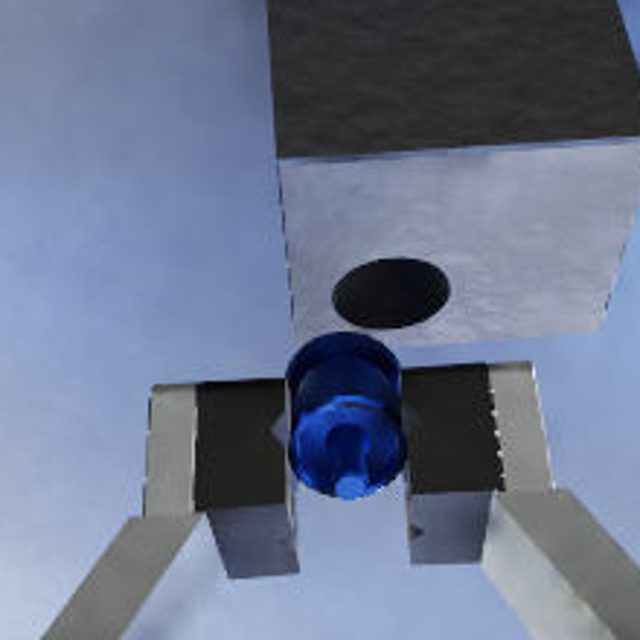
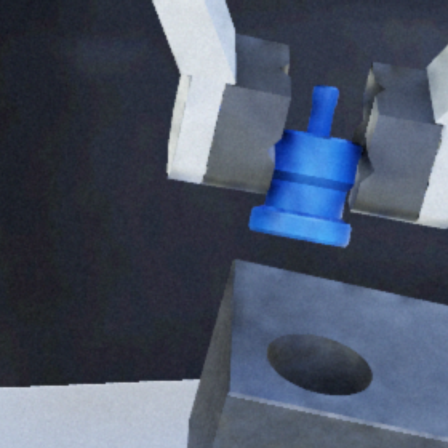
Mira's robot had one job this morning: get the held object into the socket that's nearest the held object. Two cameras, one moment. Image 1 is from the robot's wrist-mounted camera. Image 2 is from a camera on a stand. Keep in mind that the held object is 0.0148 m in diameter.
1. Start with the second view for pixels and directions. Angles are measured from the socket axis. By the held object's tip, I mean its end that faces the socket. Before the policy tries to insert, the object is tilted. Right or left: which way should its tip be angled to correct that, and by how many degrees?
Left, 6.0 degrees

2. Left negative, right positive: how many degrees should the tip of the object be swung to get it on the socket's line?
-6.0°

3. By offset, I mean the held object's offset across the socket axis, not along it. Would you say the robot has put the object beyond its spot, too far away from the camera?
Yes

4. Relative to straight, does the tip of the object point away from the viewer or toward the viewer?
toward

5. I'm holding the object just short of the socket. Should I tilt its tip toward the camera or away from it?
Away from the camera.

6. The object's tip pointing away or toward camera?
toward

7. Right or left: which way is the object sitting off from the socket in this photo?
left
